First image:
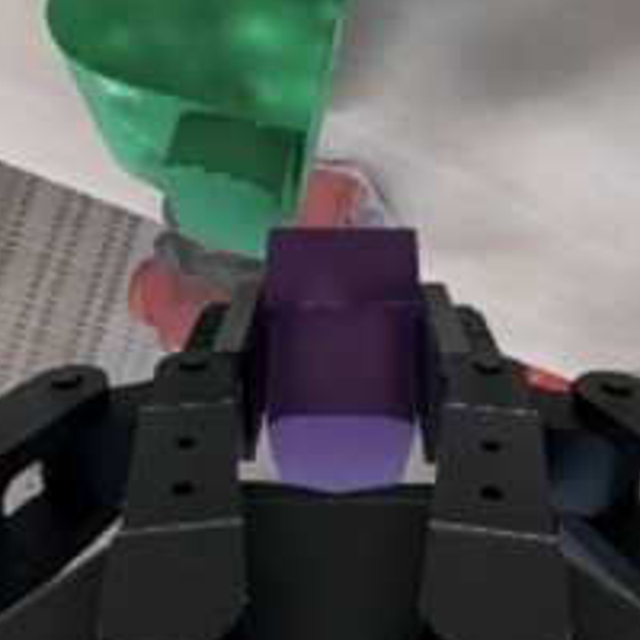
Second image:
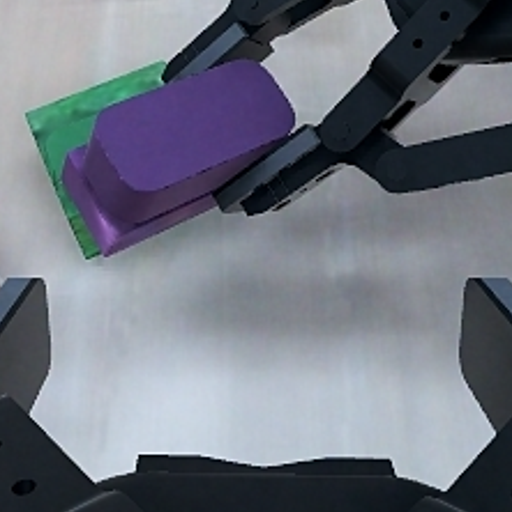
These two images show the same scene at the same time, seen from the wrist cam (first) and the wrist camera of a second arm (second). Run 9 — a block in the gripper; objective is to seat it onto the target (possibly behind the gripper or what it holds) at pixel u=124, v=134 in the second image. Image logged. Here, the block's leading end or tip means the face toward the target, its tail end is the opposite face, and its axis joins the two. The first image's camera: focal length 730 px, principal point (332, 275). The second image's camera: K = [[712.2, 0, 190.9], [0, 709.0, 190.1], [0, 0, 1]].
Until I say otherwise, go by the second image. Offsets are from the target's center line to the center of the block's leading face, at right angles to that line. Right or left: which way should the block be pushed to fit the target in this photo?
It should be pushed to the left.
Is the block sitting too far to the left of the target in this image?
No
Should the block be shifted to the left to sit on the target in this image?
Yes
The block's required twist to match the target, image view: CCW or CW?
CW
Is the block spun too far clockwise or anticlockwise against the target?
anticlockwise
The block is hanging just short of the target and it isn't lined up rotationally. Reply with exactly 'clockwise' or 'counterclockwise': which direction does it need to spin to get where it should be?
clockwise
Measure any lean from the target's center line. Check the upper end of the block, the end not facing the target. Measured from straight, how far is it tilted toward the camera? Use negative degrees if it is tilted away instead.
7°
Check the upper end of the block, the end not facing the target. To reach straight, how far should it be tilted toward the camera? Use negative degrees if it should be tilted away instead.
-7°
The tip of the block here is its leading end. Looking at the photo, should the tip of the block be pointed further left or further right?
It should be pointed further right.
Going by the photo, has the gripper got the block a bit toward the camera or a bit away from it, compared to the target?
A bit toward the camera, 31.3 mm.
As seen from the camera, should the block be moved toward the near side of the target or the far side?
far
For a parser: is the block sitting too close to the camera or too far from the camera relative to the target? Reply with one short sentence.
It is too close to the camera.
